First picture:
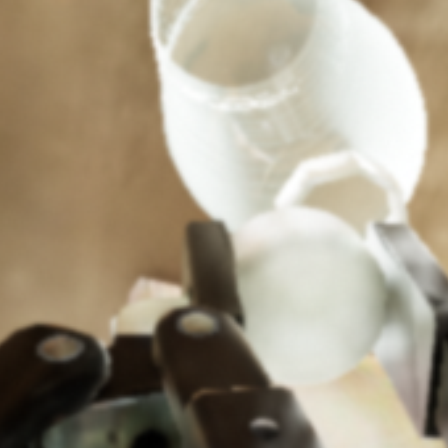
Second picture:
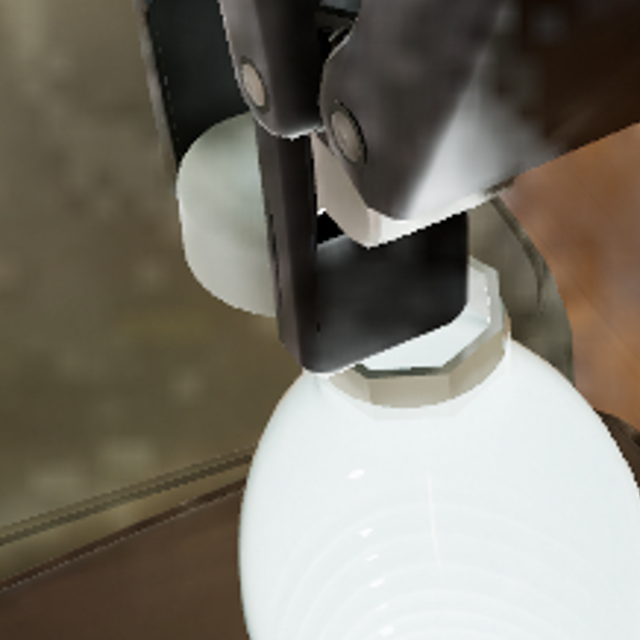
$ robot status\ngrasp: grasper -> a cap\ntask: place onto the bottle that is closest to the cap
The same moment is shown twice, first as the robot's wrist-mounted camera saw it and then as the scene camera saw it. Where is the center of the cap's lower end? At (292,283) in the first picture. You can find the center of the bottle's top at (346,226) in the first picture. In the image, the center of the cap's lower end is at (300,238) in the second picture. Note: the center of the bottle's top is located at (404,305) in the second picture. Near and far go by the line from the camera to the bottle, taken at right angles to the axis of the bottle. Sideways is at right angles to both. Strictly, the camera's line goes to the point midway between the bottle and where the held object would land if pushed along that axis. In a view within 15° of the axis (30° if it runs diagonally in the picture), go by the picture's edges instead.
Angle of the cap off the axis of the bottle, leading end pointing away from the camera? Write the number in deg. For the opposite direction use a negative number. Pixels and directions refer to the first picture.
6.0
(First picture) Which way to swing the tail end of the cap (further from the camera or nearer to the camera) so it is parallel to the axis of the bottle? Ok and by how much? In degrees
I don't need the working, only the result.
6.0° further
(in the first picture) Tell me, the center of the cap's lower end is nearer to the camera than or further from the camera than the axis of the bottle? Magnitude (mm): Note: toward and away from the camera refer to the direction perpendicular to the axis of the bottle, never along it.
2.6 mm further
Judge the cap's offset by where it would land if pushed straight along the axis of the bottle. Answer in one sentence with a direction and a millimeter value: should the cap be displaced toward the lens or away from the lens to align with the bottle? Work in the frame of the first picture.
It should be displaced 2.6 mm toward the lens.
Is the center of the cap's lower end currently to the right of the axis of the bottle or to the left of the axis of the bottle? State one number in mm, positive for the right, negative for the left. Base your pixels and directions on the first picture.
-13.0
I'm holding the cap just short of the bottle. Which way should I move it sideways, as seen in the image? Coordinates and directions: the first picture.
Right.
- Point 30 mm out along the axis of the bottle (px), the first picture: (388,312)
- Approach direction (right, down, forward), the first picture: [-0.01, -0.37, 0.93]
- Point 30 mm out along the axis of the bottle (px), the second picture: (377,120)
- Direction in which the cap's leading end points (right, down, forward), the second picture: [0.14, 0.75, 0.64]
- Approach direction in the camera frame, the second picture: [0.25, 0.71, 0.65]
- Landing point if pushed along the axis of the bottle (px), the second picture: (309,280)
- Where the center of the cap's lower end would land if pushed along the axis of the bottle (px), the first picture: (286,262)
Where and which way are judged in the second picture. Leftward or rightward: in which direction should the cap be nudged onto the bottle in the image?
Rightward
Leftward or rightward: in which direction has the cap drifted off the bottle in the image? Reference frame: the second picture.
Leftward
